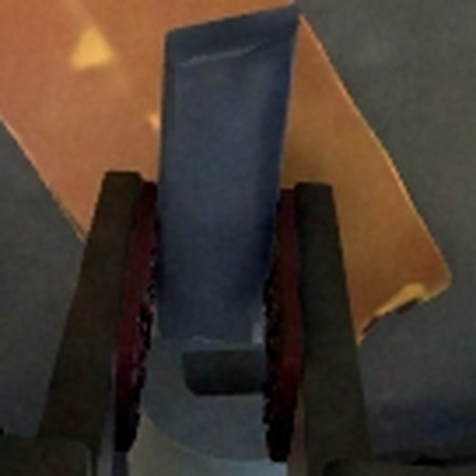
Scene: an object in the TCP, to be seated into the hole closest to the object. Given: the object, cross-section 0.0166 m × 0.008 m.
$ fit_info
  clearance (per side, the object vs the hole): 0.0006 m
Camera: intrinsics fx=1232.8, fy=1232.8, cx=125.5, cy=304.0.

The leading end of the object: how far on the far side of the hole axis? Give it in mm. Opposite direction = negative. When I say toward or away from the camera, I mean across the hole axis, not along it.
-3.7

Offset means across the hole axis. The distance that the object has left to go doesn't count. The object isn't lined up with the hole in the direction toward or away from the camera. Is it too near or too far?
Too near

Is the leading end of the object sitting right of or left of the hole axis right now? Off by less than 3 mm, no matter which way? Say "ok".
Left

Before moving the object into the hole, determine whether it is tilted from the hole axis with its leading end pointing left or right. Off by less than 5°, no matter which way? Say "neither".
neither

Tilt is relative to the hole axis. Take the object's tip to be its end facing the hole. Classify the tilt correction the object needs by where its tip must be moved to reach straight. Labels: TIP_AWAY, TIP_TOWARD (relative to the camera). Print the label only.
TIP_AWAY

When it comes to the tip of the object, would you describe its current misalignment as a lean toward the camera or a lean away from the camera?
Toward
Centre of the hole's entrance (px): x=239, y=371
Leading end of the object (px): x=206, y=331
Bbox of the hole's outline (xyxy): [181, 346, 298, 397]
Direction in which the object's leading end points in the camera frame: [-0.02, 0.78, 0.62]
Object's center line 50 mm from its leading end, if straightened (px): x=222, y=66
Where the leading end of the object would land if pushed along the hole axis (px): x=202, y=386
